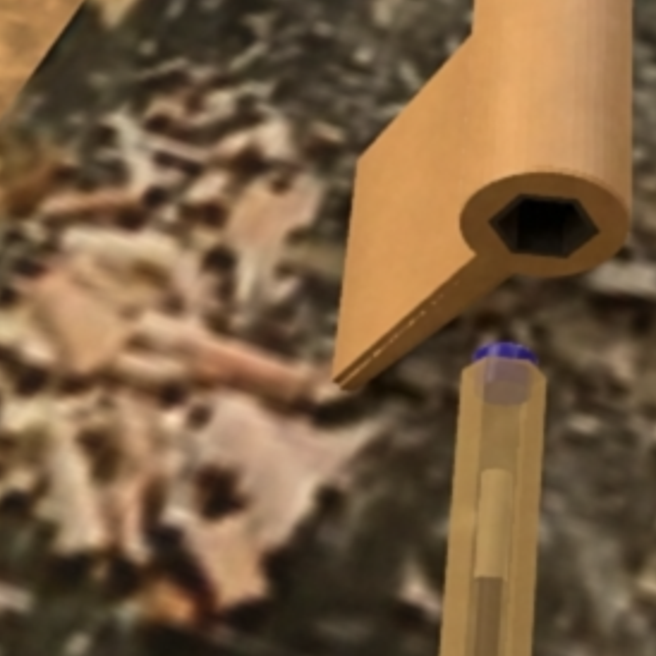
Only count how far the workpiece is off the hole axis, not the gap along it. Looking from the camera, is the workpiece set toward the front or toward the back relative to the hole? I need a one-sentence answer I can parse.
It is set toward the front.
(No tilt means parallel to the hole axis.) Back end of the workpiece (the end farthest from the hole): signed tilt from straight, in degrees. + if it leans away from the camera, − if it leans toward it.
7°
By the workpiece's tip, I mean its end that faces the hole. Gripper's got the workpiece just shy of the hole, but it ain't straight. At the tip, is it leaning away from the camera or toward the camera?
Toward
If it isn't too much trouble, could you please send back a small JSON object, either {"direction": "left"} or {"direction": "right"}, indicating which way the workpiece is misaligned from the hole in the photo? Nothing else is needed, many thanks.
{"direction": "left"}
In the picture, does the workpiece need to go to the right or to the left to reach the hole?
It needs to go to the right.
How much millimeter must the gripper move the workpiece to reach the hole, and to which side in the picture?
3.1 mm to the right
